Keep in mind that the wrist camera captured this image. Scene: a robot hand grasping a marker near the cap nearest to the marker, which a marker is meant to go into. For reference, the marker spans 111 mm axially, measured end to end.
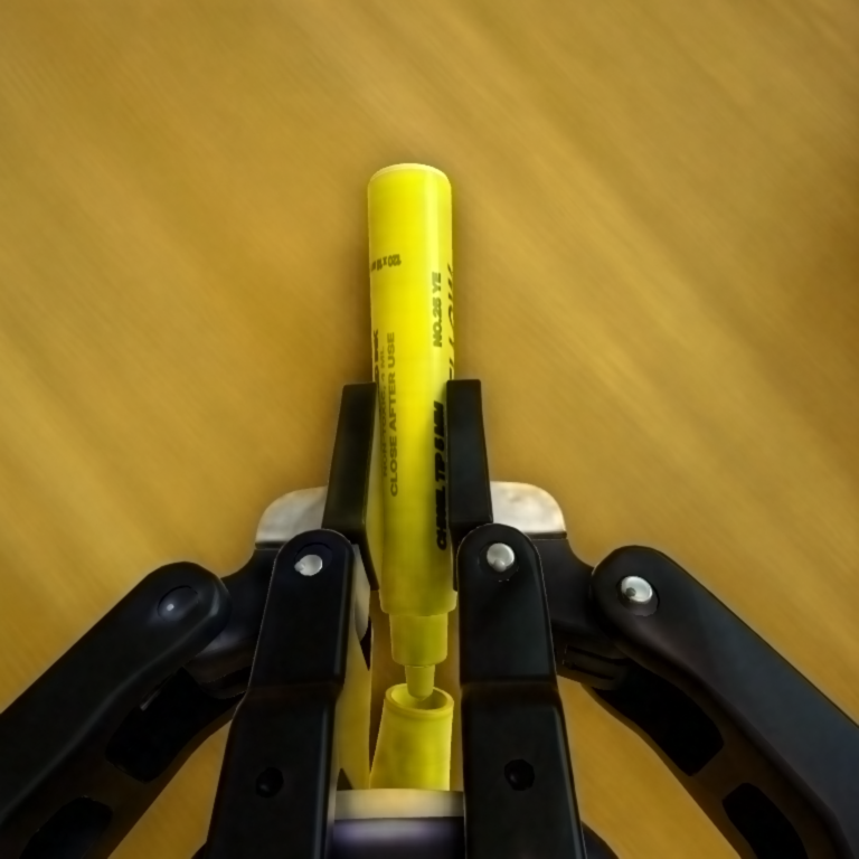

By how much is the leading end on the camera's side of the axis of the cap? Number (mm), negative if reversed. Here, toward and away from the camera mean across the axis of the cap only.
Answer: 8.5
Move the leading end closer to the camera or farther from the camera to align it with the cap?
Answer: Farther
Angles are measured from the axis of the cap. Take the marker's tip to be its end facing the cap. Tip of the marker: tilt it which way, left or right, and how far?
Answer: 8° to the left
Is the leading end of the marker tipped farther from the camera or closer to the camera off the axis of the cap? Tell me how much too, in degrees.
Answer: Closer, 1°
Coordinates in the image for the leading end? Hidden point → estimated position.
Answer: (420, 702)
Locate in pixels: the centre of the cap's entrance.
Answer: (419, 697)
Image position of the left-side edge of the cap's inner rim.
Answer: (391, 693)
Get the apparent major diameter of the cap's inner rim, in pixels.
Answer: 56 px
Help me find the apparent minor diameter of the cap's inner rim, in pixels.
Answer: 23 px
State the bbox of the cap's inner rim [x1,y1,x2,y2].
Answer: [391, 685, 447, 709]
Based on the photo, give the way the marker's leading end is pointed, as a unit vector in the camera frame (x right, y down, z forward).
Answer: [0.02, 1.00, -0.07]
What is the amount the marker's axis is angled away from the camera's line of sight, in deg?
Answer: 69°
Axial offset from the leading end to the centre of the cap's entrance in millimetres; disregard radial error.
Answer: 2.5 mm
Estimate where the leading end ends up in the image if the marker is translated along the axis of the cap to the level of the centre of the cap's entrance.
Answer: (419, 714)
